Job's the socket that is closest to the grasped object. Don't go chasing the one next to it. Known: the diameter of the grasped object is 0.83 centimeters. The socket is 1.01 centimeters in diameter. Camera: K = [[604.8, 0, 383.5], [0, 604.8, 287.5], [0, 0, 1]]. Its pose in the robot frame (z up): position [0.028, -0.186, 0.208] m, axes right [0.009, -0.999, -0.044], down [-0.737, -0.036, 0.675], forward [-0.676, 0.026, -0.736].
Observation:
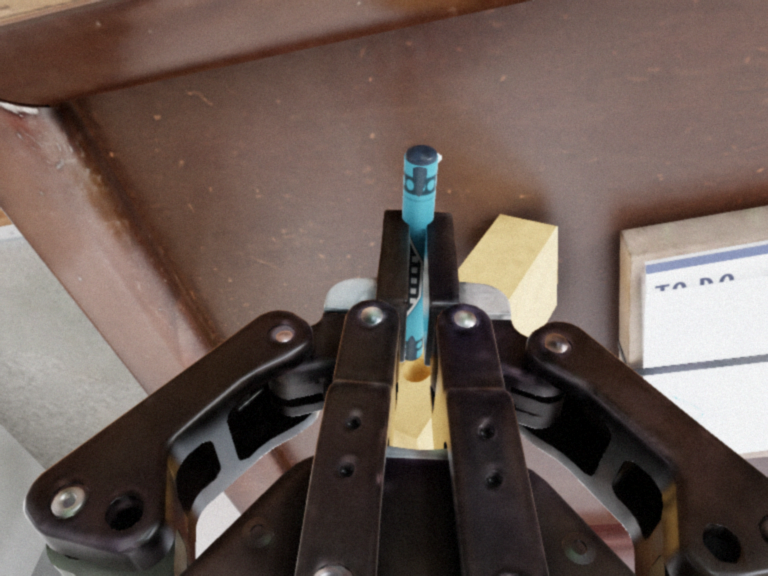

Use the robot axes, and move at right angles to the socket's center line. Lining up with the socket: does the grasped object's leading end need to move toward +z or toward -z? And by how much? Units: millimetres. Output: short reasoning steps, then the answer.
Move to the right ≈ 1.0 mm, along [0.18, -0.97, -0.17]
Move away from the viewer ≈ -3.9 mm, along [-0.03, 0.17, -0.98]
z: 1.0 × -0.17 + -3.9 × -0.98 = 3.7 mm
Answer: 3.7 mm +z
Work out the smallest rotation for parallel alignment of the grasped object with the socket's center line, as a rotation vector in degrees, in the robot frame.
[0, 1, 11]
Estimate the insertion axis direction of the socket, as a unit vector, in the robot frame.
[-0.98, -0.19, 0.00]
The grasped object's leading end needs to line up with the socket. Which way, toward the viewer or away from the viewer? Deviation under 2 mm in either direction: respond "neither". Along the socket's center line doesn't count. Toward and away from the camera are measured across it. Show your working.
Leading end at (409, 354), socket at (416, 370)
Gap along the axis ≈ 3.6 mm
Pushed straight in, it lands at (411, 361)
Its miss has a component of 9.0 px away from the viewer
Scale that way ≈ 2.32 px/mm
Offset = 9.0 / 2.32 = 3.9 mm
Answer: toward
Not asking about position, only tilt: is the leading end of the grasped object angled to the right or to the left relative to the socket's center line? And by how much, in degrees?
10 deg left
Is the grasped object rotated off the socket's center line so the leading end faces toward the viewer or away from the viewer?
away
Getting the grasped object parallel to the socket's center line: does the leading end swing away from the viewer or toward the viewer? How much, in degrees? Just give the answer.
3 deg toward
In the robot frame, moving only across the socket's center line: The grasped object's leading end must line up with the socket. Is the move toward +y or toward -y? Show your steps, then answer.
Move to the right ≈ 1.0 mm, along [0.18, -0.97, -0.17]
Move away from the viewer ≈ -3.9 mm, along [-0.03, 0.17, -0.98]
y: 1.0 × -0.97 + -3.9 × 0.17 = -1.6 mm
Answer: -y
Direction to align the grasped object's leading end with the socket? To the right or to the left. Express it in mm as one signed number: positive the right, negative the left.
+1.0
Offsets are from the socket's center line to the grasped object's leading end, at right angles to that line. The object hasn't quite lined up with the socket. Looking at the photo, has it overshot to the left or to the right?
It has overshot to the left.
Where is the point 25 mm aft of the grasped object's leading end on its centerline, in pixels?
(413, 300)
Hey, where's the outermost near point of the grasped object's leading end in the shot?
(411, 363)
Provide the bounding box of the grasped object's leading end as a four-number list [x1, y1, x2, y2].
[398, 345, 421, 363]
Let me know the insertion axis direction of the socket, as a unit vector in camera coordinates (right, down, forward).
[0.18, 0.73, 0.66]
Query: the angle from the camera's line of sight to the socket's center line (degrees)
41
